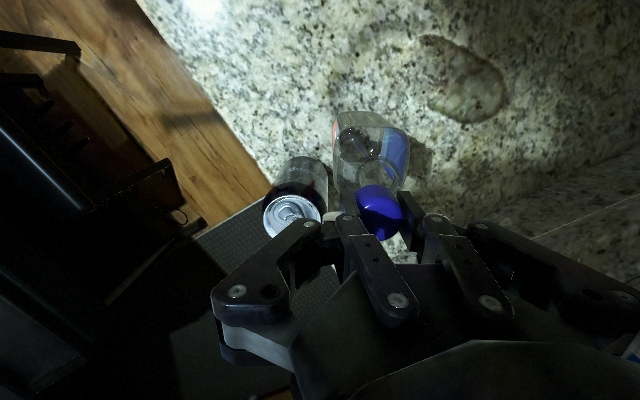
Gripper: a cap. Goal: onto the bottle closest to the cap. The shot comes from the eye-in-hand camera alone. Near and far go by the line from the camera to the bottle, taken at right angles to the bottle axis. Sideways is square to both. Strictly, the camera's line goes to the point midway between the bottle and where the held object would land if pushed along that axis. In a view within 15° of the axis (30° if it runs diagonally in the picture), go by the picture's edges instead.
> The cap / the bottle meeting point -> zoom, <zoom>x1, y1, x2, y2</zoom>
<zoom>330, 140, 430, 240</zoom>
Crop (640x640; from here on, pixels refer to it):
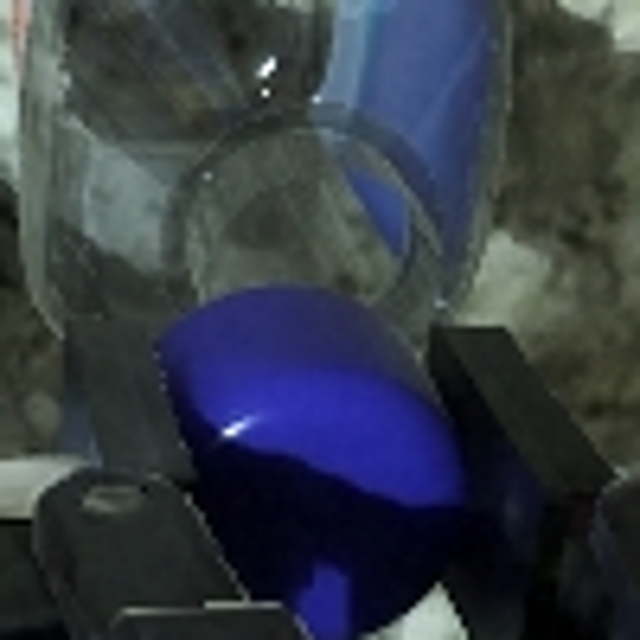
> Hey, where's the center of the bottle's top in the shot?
(323, 286)
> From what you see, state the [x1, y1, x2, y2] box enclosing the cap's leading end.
[115, 283, 426, 553]
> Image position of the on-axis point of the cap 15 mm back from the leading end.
(301, 504)
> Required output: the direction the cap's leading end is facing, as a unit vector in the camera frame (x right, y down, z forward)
[-0.02, -0.48, 0.88]
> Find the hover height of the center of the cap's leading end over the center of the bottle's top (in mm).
13.3
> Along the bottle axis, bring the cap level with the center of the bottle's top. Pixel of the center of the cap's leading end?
(253, 371)
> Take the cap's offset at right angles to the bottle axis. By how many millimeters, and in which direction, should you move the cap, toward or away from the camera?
6.1 mm toward the camera
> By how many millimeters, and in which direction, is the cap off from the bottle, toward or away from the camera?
6.1 mm away from the camera
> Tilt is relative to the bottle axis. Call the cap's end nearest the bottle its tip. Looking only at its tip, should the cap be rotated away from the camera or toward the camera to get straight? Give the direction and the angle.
Away from the camera, 5°
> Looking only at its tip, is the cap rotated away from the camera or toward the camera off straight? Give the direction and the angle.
Toward the camera, 5°
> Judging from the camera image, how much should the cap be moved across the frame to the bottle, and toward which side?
10.1 mm toward the right
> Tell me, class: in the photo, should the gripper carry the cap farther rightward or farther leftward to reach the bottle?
It should carry it farther rightward.
